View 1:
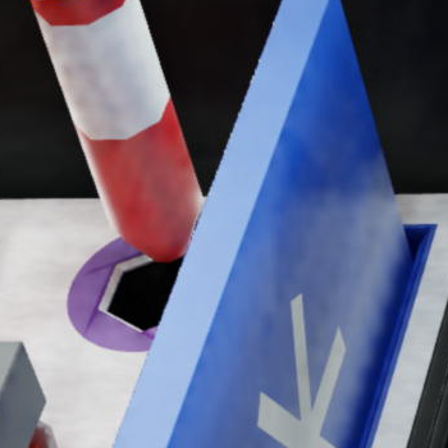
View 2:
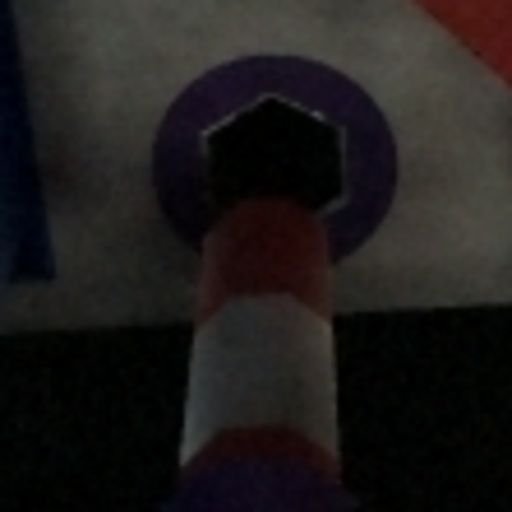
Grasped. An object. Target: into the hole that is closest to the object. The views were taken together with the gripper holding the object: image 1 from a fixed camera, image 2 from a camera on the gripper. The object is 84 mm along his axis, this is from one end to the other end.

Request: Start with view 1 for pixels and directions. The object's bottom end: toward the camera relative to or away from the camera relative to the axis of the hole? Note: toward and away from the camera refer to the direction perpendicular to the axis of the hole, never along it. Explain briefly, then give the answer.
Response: View 1: leading end at [169, 249], hole at [158, 284]
View 2: leading end at [269, 219], hole at [275, 171]
Let g be the gap along the axis, d the offset away from view 1's camera, and s the offset to the right in view 1
s ≈ 3.8 mm
In view 1 it looks 5.1 mm out along the axis: 0.77 g + 0.64 d = 5.1
In view 2 it looks -0.8 mm across the axis (right is positive): 0.54 d - 0.84 s = -0.8
Solving: g = 2.9 mm, d = 4.4 mm
Answer: away
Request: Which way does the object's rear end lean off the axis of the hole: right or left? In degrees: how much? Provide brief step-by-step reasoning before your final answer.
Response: Leading end at [169, 249]
50 mm back along its center line: [93, 24]
If it were straight, that would be at [90, 25]
The difference has a component of 3.1 px right
At about 6.14 px/mm, that's 3.1 / 6.14 = 0.5 mm
Its rear end leans asin(0.5 / 50) = 1° that way, so its leading end points left
Answer: right, 1 deg
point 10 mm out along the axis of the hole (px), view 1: [143, 242]
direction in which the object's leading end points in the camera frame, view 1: [0.26, 0.75, 0.61]
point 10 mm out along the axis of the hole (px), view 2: [275, 206]
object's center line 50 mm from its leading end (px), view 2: [262, 452]
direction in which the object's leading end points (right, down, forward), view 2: [-0.07, -0.50, 0.86]
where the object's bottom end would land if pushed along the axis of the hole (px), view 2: [269, 209]
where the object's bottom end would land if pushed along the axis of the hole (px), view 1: [173, 262]
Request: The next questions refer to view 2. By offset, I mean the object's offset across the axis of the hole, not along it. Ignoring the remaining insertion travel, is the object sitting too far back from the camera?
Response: Yes.
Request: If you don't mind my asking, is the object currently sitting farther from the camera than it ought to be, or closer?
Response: farther
